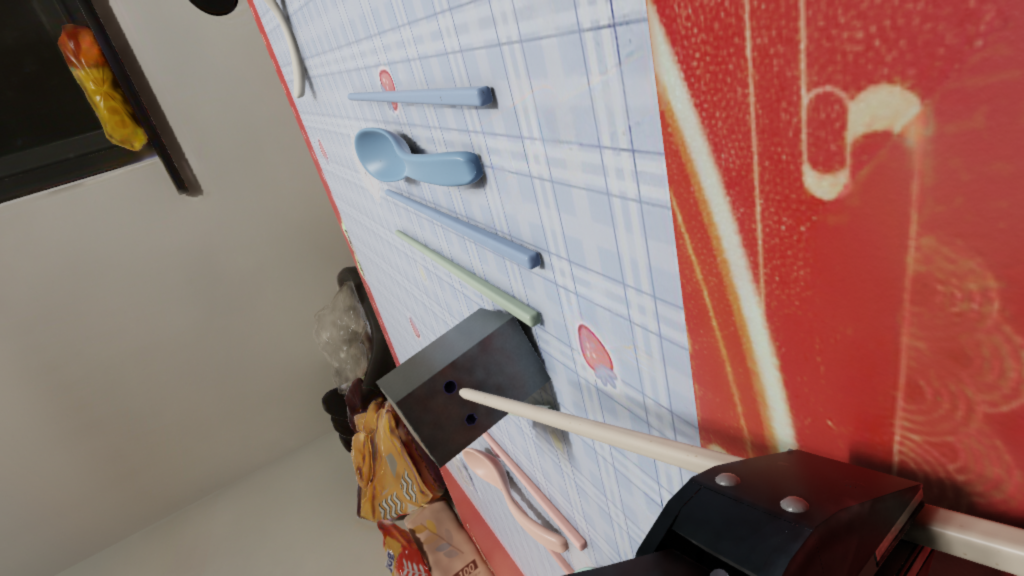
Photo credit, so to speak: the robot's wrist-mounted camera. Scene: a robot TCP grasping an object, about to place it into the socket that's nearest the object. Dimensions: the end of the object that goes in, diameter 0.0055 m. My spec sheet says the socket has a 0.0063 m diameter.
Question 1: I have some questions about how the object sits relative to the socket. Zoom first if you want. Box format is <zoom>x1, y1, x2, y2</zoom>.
<zoom>400, 330, 500, 430</zoom>
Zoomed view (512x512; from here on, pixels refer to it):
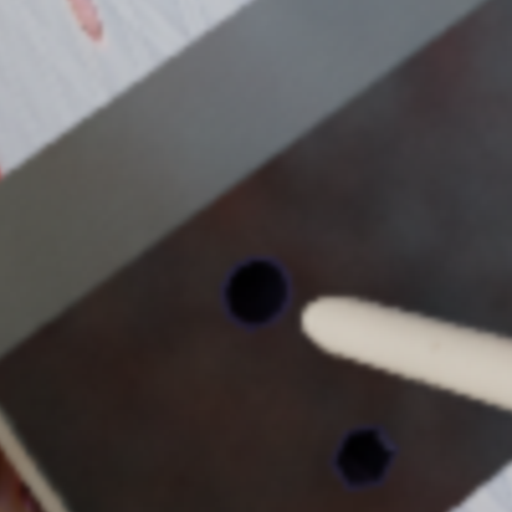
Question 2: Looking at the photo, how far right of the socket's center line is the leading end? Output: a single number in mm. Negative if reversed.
-2
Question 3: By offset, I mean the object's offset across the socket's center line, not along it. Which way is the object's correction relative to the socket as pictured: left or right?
Right
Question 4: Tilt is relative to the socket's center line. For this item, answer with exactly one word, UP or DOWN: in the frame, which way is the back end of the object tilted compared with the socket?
UP
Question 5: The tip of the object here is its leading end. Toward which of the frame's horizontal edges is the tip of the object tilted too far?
Toward the bottom edge
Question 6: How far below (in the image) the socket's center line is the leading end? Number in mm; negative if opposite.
-3
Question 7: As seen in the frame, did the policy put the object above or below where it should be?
Above
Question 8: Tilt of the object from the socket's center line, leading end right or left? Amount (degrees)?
left, 12°
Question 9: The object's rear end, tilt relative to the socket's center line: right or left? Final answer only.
right
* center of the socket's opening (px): [256, 292]
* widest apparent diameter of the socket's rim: 64 px
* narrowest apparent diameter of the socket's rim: 58 px
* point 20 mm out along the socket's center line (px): [321, 337]
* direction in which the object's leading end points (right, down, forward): [-0.59, 0.00, 0.81]
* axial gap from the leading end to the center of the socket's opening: 24 mm
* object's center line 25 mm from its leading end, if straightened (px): [404, 380]
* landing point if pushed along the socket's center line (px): [234, 264]
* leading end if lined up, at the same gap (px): [333, 346]
